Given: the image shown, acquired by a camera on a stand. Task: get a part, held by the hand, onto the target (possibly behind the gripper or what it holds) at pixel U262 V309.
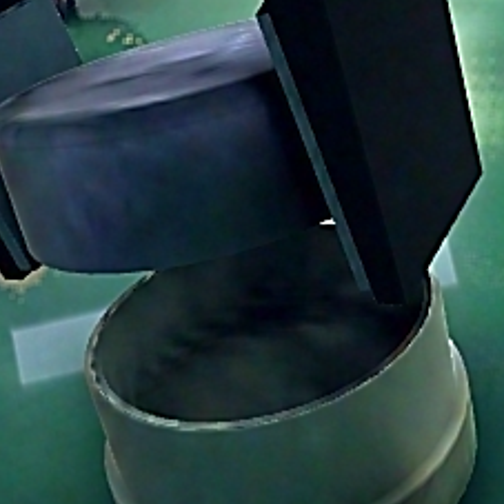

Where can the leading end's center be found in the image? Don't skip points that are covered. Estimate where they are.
(226, 180)
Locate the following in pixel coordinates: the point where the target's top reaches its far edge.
(241, 231)
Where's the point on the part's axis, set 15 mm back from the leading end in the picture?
(201, 90)
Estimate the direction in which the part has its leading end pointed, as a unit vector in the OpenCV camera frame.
[0.22, 0.94, 0.27]
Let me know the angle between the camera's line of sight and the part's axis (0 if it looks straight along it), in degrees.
73
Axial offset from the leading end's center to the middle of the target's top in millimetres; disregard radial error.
22 mm
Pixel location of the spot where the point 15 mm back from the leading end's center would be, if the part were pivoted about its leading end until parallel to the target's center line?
(203, 92)
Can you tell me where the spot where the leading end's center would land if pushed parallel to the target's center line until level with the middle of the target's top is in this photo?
(256, 297)
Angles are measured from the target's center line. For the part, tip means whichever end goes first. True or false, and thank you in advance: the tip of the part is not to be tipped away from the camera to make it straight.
False
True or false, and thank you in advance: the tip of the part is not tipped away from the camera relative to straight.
True
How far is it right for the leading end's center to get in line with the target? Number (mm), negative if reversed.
0
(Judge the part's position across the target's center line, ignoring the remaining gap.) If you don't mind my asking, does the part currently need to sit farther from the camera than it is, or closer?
closer
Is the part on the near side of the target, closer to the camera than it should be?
No
